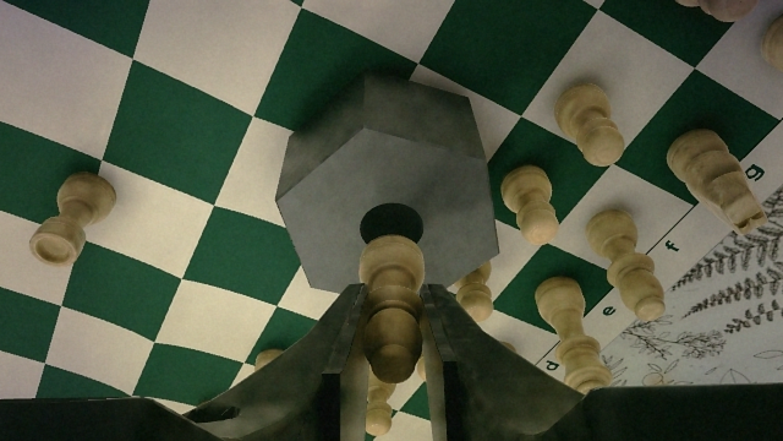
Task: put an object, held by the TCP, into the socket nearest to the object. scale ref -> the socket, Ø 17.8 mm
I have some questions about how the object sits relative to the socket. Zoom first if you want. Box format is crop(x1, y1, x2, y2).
crop(230, 121, 550, 441)
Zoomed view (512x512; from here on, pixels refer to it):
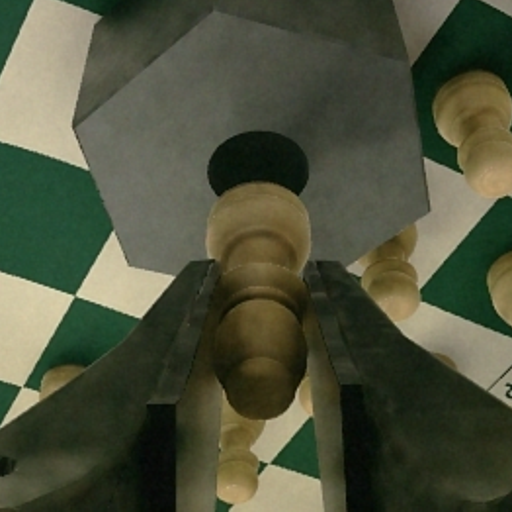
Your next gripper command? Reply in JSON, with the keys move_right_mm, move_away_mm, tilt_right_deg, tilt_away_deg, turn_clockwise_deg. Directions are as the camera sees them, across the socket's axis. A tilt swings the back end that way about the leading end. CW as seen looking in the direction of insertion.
{"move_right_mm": 0.4, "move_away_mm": -1.7, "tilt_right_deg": 1, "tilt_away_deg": 10, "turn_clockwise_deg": 0}
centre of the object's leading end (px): [258, 225]
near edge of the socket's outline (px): [256, 130]
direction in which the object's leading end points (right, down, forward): [-0.01, -0.46, 0.89]
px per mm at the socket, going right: 5.7
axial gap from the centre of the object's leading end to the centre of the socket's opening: 12.1 mm
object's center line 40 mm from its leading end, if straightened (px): [265, 422]
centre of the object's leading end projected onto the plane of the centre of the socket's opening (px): [256, 180]
